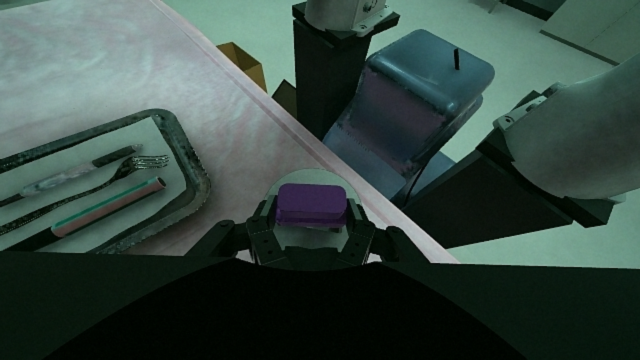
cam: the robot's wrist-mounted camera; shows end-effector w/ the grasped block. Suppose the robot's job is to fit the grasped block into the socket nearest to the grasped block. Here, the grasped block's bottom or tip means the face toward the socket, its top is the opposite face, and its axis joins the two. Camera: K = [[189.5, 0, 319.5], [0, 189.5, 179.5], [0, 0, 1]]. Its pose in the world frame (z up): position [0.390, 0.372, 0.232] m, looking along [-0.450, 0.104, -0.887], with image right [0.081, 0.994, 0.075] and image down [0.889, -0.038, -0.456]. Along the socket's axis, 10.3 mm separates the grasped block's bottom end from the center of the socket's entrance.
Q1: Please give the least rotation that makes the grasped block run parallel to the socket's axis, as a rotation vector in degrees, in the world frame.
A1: [-1, -2, 0]
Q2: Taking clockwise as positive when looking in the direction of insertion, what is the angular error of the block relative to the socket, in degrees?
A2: -8°
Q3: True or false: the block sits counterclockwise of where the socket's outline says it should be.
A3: True.
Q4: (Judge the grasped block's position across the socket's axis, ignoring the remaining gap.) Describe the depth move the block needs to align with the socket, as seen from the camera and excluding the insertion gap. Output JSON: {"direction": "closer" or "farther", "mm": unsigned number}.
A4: {"direction": "farther", "mm": 1.8}
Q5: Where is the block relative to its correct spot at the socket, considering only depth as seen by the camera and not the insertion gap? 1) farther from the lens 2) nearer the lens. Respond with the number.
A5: 2
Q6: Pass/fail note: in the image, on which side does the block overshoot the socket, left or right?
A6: Left
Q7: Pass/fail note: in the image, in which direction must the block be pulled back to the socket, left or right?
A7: Right
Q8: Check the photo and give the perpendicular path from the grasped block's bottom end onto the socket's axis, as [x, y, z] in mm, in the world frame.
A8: [-1.5, 2.2, 0.0]
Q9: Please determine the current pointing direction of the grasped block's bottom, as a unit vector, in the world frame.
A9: [-0.03, 0.01, -1.00]
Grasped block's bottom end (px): (311, 211)
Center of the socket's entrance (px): (312, 212)
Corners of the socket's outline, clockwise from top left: (286, 192), (344, 203), (341, 233), (278, 222)
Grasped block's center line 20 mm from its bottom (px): (311, 204)
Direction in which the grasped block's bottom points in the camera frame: [-0.07, 0.43, 0.90]
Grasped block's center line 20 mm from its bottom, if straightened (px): (312, 204)
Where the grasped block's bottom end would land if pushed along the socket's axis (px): (310, 214)
